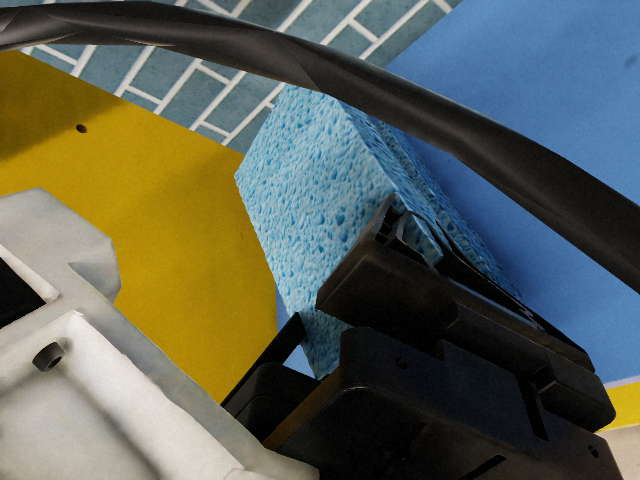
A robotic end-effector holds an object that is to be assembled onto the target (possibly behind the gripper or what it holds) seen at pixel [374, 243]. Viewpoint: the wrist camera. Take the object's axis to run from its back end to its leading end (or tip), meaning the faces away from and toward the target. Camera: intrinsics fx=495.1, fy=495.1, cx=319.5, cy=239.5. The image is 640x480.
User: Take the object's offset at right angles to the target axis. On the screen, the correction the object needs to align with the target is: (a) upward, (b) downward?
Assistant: (b) downward
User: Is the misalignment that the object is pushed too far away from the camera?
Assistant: No
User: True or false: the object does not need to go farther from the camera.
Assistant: False
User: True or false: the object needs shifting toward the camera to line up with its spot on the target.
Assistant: False
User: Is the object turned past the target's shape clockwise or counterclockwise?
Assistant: clockwise
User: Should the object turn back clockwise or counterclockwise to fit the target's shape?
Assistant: counterclockwise
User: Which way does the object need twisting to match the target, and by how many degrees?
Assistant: Counterclockwise, 2°
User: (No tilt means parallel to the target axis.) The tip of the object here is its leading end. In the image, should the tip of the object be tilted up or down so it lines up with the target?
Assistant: down
